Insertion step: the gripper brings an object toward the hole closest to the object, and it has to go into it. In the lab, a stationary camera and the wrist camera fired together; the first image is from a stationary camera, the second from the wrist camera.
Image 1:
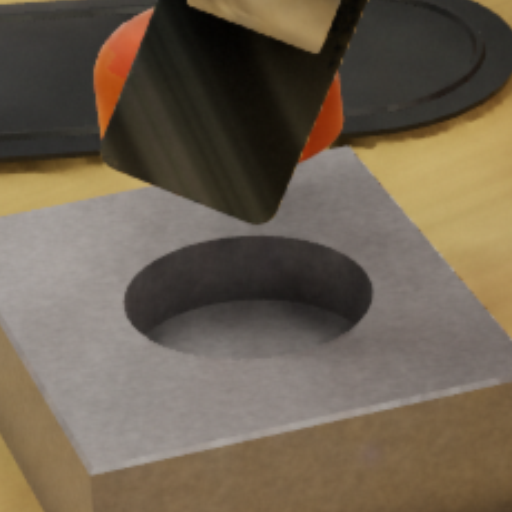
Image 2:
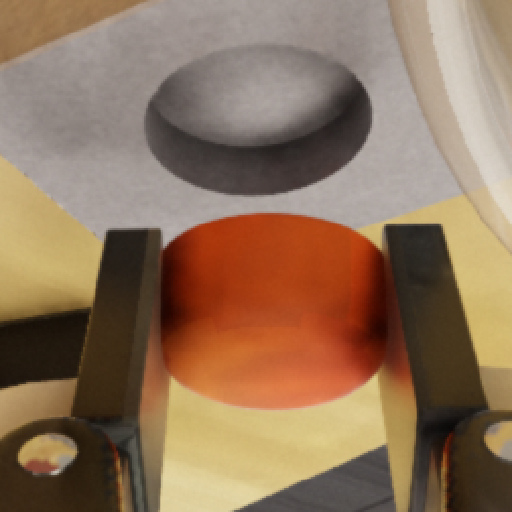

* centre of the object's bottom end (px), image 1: (223, 138)
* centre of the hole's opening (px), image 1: (248, 295)
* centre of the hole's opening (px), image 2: (259, 126)
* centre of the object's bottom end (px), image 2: (273, 271)
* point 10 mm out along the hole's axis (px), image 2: (264, 185)
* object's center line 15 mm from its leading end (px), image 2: (271, 378)
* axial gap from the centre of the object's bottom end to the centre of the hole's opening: 22.3 mm
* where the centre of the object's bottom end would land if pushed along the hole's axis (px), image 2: (261, 136)
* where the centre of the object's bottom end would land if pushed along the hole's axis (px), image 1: (232, 296)

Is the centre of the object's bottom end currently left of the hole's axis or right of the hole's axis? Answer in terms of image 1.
left

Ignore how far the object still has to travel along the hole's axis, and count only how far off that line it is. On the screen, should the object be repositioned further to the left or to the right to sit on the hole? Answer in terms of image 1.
It should be repositioned further to the right.

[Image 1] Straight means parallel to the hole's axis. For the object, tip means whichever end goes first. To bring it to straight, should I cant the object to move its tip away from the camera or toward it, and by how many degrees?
Tip away from the camera, 6°

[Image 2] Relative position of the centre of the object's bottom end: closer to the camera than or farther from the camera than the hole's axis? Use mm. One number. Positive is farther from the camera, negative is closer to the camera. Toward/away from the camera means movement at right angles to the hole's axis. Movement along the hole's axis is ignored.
2.0

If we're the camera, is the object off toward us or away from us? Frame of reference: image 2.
away from us
